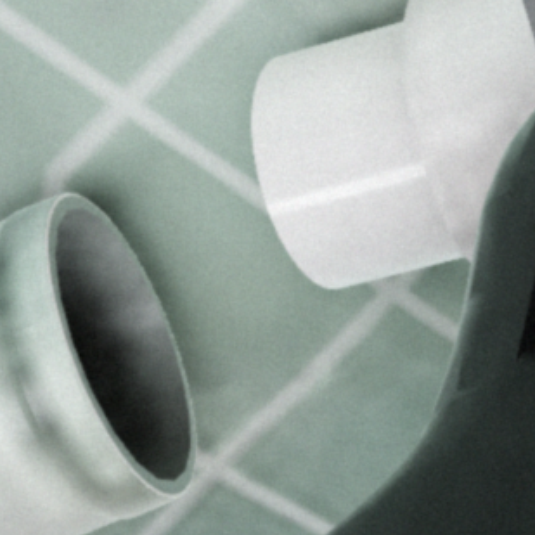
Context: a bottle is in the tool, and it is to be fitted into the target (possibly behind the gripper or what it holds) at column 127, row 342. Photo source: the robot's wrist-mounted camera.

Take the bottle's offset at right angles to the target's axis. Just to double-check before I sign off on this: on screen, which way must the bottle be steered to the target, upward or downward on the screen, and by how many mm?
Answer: Downward, 10.7 mm
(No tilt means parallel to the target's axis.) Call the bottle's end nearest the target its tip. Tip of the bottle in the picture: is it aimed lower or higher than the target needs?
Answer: higher
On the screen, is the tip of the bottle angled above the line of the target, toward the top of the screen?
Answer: Yes
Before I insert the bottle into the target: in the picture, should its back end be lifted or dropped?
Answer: Lifted
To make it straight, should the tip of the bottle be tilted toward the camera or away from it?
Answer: The tip should be tilted 16° toward the camera.
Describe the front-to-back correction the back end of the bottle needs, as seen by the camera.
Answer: Leaning away from the camera
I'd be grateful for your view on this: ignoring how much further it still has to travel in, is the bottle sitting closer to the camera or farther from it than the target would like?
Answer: farther
